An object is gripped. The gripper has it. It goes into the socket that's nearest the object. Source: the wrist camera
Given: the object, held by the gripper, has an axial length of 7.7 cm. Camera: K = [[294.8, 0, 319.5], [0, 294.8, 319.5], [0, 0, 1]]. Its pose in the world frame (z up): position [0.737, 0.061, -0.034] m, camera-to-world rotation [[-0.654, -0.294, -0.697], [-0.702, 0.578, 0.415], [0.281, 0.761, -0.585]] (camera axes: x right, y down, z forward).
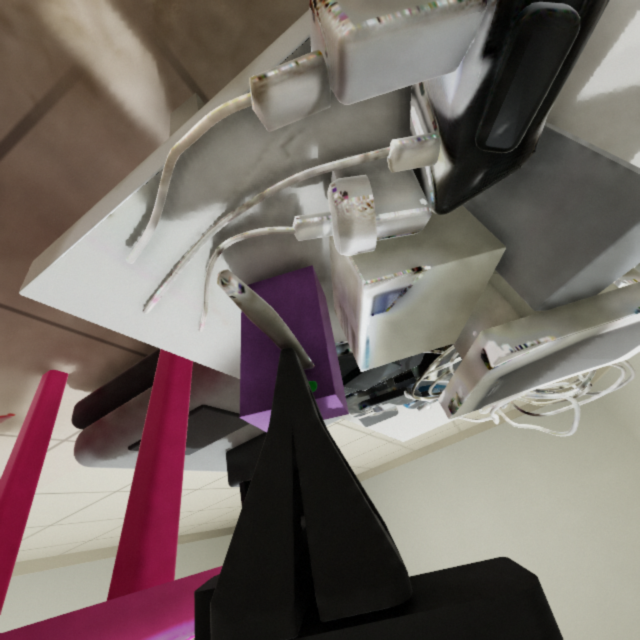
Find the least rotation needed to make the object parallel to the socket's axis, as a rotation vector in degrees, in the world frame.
[2, 3, -1]

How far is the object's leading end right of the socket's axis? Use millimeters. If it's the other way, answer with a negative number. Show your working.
Leading end at [307, 367], socket at [305, 387]
Gap along the axis ≈ 0.2 mm
Pushed straight in, it lands at [307, 367]
Its miss has a component of 0.9 px right
Scale that way ≈ 2.0 px/mm
Offset = 0.9 / 2.0 = 0.4 mm
So: 0.4

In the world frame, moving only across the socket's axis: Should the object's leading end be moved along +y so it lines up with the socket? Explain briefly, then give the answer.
Move right ≈ -0.5 mm, along [-0.44, -0.85, 0.29]
Move down in the image ≈ 10.0 mm, along [0.13, 0.26, 0.96]
y: -0.5 × -0.85 + 10.0 × 0.26 = 3.0 mm
So: Yes

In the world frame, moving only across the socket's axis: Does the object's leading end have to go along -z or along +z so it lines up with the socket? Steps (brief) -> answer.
Move right ≈ -0.5 mm, along [-0.44, -0.85, 0.29]
Move down in the image ≈ 10.0 mm, along [0.13, 0.26, 0.96]
z: -0.5 × 0.29 + 10.0 × 0.96 = 9.5 mm
So: +z

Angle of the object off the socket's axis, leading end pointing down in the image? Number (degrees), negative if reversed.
-4

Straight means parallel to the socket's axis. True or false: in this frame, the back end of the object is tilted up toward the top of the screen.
False

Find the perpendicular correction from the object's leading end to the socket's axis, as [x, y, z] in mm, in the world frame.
[1.5, 3.0, 9.4]

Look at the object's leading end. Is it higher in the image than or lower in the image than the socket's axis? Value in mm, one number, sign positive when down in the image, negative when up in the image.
-10.0

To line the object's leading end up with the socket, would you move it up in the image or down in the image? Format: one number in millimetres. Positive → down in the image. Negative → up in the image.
10.0
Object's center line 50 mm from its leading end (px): [264, 320]
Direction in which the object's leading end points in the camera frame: [0.26, 0.47, 0.85]
